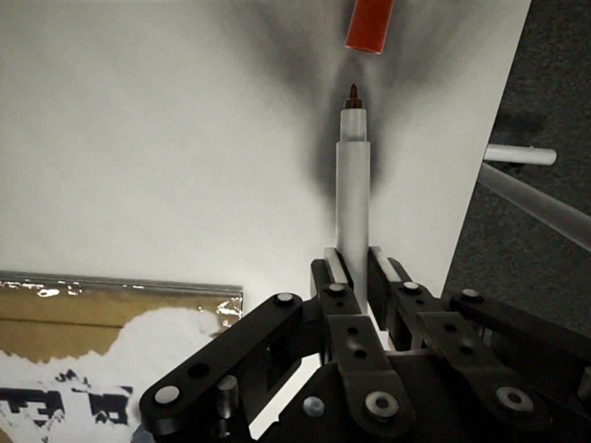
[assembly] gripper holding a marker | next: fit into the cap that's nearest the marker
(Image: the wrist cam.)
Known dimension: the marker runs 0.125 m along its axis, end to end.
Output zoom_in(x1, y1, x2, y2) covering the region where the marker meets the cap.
zoom_in(290, 30, 440, 180)
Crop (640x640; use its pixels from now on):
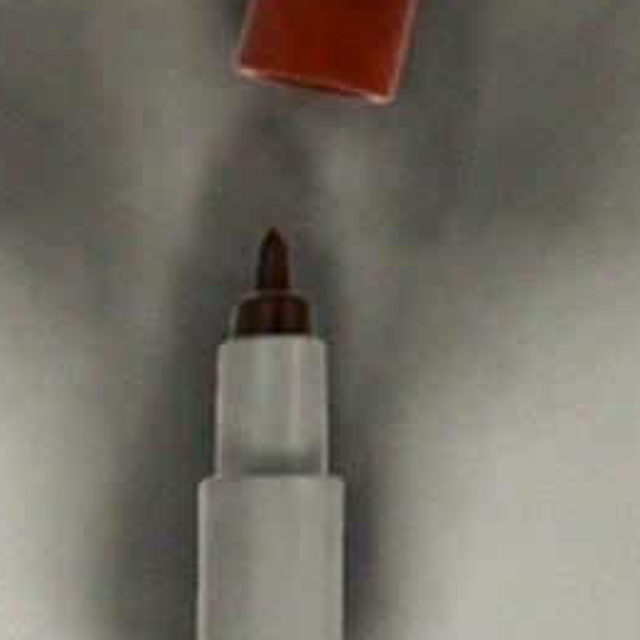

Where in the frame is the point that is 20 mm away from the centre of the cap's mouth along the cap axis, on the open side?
(262, 289)

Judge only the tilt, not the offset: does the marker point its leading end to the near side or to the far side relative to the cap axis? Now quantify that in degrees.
16° to the far side

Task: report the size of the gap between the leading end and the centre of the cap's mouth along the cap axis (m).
0.014

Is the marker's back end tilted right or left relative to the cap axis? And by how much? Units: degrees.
14° right

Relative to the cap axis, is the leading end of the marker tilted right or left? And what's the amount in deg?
14° left

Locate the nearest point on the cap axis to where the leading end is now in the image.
(277, 225)

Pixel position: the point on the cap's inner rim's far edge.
(311, 90)

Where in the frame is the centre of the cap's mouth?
(312, 86)

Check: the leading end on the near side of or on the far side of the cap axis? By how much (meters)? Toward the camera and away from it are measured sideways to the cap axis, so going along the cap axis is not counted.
Hard to tell from this view: somewhere between 0.005 m to the near side and 0.010 m to the far side. A closer look or another angle would help.

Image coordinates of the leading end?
(273, 225)

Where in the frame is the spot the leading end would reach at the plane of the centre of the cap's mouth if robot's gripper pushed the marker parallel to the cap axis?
(307, 83)

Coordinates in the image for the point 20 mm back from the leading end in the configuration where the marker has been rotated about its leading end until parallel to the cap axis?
(226, 417)
